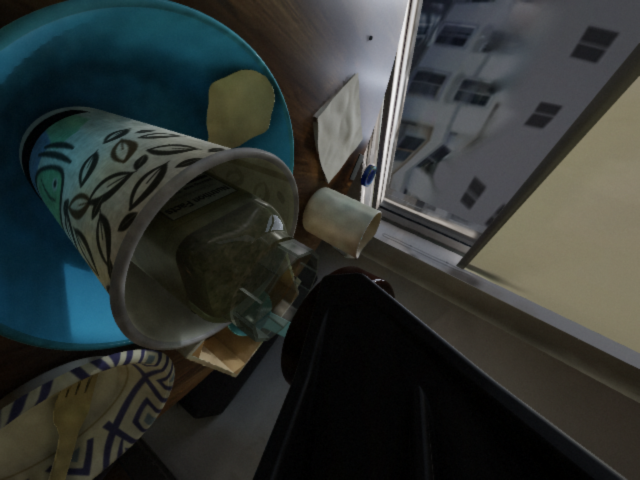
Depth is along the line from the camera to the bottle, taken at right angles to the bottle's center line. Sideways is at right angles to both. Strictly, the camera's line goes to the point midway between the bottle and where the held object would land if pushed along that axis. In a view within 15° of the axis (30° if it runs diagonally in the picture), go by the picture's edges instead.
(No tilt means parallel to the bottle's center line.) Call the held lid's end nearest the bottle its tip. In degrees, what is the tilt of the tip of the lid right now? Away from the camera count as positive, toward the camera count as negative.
+20°
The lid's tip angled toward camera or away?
away
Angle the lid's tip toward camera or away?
toward
